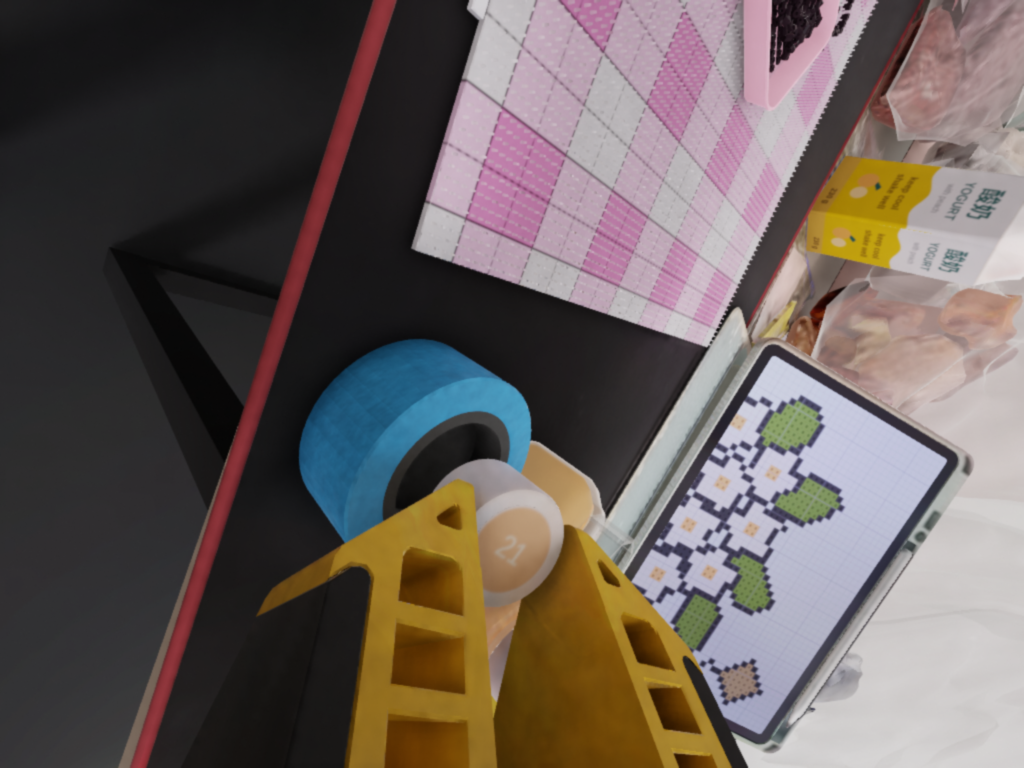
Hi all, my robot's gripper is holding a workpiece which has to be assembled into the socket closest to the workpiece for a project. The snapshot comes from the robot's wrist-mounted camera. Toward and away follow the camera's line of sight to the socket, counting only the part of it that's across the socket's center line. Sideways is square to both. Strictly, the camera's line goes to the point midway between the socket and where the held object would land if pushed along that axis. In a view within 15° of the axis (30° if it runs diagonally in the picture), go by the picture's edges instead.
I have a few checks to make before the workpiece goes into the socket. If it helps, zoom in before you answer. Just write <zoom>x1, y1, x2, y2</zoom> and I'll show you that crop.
<zoom>340, 380, 540, 580</zoom>
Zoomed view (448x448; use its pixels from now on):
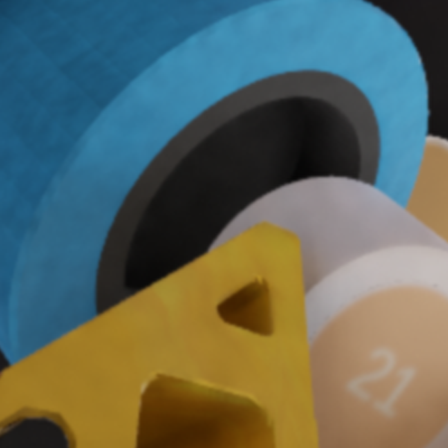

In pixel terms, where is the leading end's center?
(307, 294)

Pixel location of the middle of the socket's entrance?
(252, 223)

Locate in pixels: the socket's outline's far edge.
(307, 276)

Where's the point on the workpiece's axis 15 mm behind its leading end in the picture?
(367, 361)

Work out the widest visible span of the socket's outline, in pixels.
295 px

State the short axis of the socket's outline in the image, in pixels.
171 px

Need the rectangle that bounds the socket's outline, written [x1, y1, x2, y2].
[125, 96, 360, 344]

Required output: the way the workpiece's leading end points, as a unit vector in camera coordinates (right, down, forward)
[-0.47, -0.20, 0.86]

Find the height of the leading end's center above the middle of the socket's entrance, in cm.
1.1 cm

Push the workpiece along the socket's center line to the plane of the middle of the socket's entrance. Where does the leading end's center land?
(252, 242)

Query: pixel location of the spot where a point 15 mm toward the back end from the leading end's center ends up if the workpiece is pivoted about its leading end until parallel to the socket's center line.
(397, 380)

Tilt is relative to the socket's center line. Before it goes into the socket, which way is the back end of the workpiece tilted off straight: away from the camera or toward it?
The back end is tilted 22° toward the camera.

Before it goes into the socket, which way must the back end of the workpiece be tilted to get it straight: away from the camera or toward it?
The back end must be tilted 22° away from the camera.

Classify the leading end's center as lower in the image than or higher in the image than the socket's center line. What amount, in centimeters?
lower, 0.2 cm

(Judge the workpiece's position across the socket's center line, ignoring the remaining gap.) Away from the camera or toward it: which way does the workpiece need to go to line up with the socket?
toward

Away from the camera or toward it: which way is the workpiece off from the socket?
away
